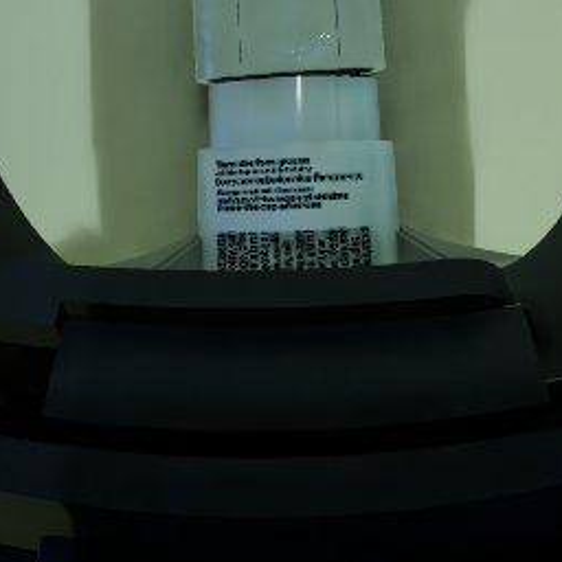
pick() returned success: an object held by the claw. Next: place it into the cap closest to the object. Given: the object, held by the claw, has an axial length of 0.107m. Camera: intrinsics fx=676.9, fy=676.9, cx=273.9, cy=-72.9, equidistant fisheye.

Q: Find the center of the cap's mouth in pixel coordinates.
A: (291, 76)
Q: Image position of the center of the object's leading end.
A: (293, 88)
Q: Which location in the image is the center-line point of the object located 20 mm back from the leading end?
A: (296, 170)
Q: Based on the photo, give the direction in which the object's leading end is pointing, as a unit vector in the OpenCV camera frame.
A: [-0.03, -0.90, 0.43]
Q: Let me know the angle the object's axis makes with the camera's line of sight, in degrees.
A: 78.0
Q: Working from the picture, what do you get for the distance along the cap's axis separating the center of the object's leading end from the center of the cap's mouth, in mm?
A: 3
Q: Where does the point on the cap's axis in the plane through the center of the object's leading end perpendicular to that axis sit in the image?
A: (292, 88)
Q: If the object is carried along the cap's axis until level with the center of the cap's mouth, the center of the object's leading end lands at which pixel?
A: (292, 76)
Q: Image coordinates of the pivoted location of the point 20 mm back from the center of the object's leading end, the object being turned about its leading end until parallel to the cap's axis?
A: (299, 170)
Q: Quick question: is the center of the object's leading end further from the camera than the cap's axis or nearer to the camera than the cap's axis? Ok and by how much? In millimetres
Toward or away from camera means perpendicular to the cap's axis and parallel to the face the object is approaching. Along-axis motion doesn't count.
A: Can't tell exactly from this view: somewhere between 9 mm nearer and 20 mm further. A closer look or another angle would help.
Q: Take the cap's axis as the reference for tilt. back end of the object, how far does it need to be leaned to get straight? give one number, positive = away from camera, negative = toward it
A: +8.5°
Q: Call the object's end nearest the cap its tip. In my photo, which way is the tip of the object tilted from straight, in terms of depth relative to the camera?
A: Away from the camera
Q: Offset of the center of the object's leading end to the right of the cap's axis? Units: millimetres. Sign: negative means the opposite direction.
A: 0
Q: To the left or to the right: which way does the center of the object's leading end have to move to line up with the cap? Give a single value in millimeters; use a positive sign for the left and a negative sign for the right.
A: 0
